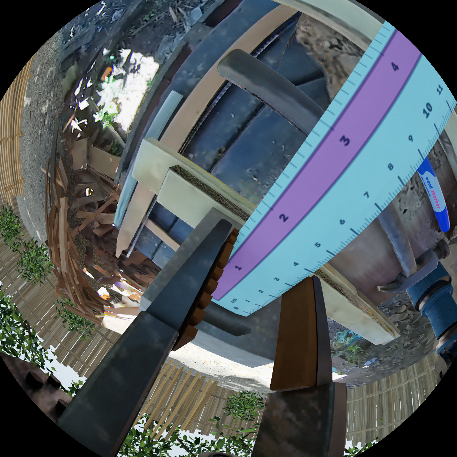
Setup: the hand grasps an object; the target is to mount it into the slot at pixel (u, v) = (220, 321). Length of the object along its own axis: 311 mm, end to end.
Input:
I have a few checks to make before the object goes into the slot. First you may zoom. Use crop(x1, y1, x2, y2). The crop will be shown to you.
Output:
crop(170, 110, 440, 380)
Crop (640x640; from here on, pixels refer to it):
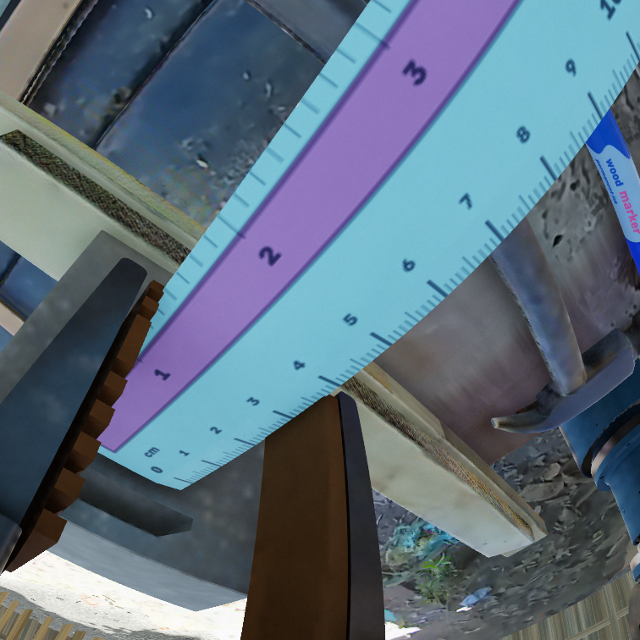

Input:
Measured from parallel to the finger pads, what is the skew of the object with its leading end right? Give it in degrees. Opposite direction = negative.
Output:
0

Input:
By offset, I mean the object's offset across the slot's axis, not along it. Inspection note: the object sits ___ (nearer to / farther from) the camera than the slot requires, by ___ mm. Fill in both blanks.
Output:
Farther from, 5 mm

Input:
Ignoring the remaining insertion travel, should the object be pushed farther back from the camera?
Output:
No.

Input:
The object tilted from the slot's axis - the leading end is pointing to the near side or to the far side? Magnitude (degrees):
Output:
far side, 4 deg

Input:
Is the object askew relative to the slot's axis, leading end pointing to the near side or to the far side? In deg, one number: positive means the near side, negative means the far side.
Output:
-4

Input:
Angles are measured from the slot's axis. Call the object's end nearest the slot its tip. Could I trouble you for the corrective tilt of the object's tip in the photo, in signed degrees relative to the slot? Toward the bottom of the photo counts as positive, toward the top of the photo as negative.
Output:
+2°

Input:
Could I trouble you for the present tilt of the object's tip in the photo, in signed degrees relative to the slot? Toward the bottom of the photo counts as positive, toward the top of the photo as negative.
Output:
-2°
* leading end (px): (121, 460)
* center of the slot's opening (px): (119, 500)
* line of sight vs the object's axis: 32 deg
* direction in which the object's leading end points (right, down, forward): [-0.44, 0.65, 0.62]
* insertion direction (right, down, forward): [-0.47, 0.69, 0.55]
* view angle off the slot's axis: 33 deg
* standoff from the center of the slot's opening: 3 mm
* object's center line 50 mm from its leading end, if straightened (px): (287, 296)
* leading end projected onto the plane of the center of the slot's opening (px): (114, 467)
